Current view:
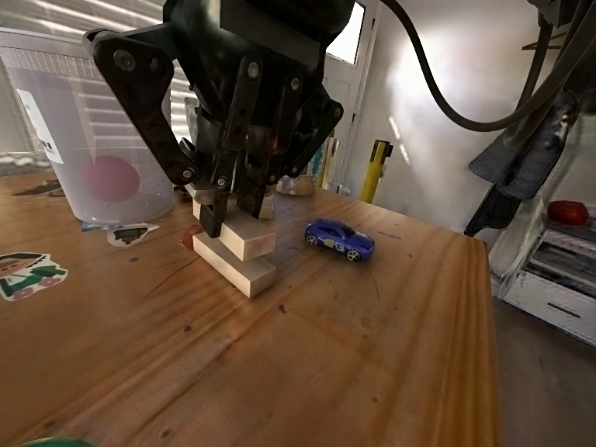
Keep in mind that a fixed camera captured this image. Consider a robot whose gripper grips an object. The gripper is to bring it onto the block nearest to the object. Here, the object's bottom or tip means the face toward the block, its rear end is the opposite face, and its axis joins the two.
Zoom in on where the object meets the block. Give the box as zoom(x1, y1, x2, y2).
zoom(150, 190, 300, 340)
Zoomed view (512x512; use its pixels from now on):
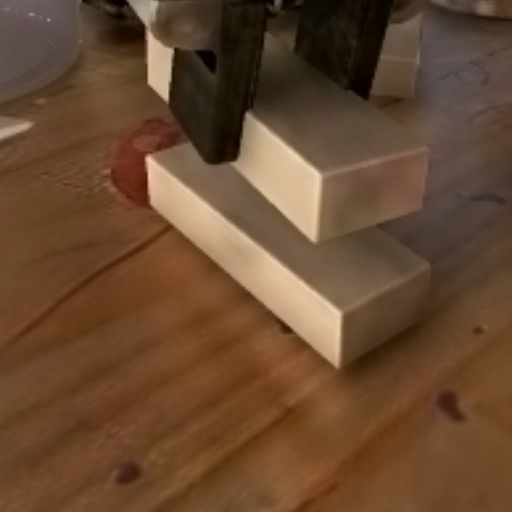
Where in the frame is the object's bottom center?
(272, 142)
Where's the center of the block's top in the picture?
(279, 205)
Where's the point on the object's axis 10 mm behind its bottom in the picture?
(274, 100)
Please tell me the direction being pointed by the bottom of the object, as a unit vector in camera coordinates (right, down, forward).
[-0.16, 0.90, 0.41]
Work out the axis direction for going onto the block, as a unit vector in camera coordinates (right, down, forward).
[-0.12, 0.89, 0.44]
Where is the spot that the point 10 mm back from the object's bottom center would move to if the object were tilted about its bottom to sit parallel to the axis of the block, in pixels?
(272, 100)
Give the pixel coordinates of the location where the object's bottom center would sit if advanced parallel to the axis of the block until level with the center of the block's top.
(273, 208)
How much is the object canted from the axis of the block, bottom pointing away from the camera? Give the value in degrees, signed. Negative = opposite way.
-1
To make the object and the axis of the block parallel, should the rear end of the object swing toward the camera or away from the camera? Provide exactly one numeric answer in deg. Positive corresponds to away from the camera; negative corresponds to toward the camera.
-1
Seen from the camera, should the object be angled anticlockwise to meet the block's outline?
Yes
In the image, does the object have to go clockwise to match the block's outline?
No.
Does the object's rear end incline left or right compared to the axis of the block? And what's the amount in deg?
right, 2 degrees
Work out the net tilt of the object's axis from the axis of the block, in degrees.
3 degrees
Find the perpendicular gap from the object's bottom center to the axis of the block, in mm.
1.7 mm
